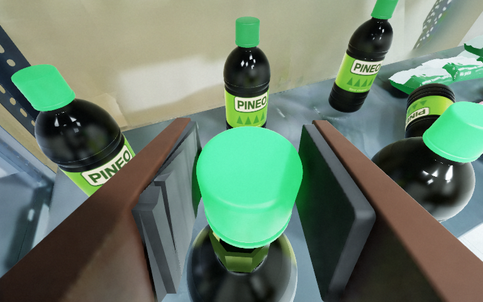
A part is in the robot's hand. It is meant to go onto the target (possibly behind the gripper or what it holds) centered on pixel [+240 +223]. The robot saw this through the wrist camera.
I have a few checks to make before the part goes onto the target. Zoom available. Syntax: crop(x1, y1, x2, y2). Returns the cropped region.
crop(160, 110, 350, 300)
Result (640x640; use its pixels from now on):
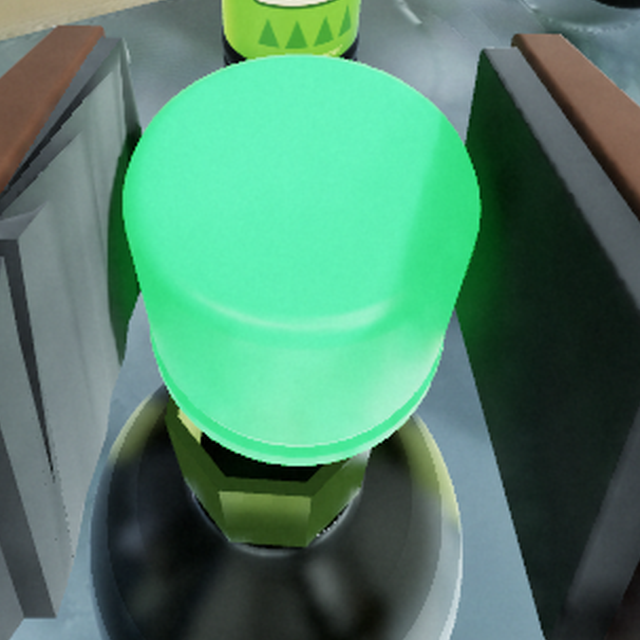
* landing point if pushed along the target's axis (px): (294, 358)
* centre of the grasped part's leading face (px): (296, 315)
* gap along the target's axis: 10.4 mm

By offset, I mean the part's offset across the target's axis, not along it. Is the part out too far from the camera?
Yes

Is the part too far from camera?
Yes
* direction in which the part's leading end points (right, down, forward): [0.01, 0.65, 0.76]
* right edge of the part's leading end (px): (439, 316)
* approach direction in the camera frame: [0.01, 0.68, 0.74]
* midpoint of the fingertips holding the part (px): (302, 164)
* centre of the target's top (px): (272, 383)

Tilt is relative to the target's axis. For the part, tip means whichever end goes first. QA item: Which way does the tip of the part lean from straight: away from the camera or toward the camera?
The tip leans 2° away from the camera.

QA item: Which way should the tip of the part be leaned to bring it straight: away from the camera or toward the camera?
The tip should be leaned 2° toward the camera.
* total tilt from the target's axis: 2 degrees
